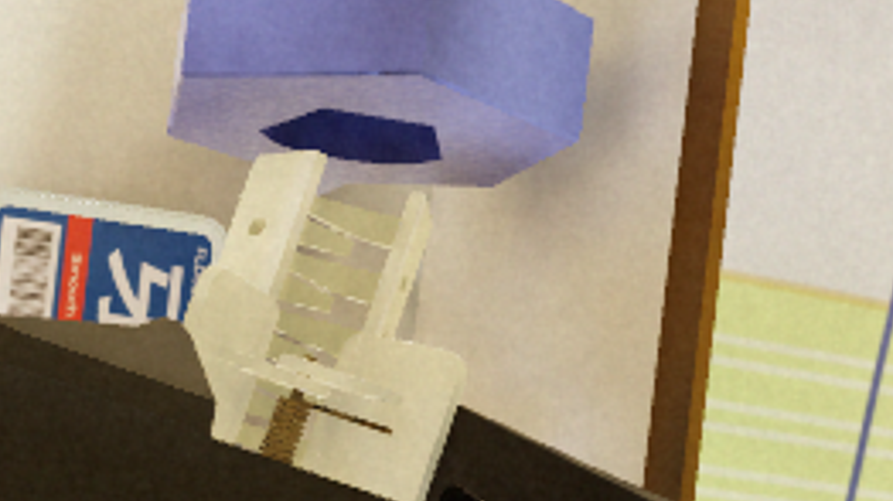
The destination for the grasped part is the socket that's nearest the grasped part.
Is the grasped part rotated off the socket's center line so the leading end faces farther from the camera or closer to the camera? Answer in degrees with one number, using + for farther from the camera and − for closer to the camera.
1
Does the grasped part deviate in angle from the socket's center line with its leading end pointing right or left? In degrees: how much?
Right, 13 degrees
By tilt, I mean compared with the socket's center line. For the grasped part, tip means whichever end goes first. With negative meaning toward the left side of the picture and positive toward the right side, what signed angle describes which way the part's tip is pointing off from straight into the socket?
+13°
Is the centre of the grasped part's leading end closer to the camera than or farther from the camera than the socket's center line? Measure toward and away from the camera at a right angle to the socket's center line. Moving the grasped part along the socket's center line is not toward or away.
Closer
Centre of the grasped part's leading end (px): (351, 184)
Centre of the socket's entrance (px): (357, 139)
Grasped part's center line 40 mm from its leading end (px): (273, 406)
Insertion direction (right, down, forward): [0.12, -0.99, -0.01]
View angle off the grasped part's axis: 76 degrees
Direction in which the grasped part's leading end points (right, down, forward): [0.33, -0.94, 0.00]
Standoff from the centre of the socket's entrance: 11.4 mm
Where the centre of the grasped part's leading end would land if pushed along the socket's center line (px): (359, 118)
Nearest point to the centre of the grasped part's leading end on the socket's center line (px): (350, 201)
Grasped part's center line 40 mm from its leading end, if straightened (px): (323, 418)
